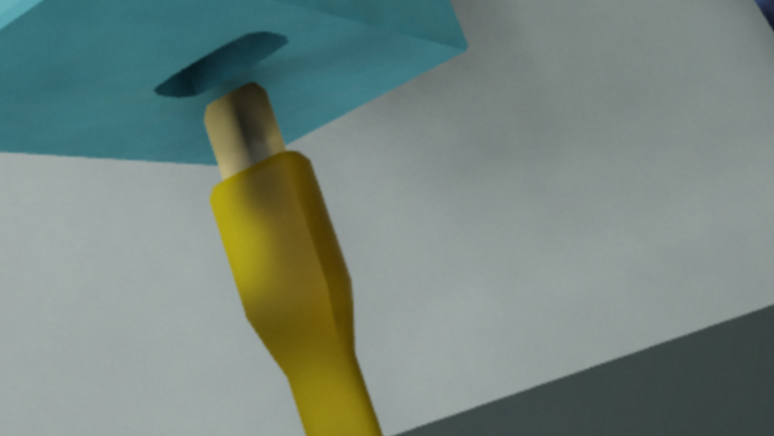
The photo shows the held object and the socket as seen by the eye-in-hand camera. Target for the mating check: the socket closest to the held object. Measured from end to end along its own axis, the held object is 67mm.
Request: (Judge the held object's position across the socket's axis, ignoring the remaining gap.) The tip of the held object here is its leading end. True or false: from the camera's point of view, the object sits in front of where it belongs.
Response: False

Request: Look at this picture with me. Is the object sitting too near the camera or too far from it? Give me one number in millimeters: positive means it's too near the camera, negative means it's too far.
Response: -4.8 mm

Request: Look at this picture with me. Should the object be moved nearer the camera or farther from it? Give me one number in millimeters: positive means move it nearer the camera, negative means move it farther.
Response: +4.8 mm
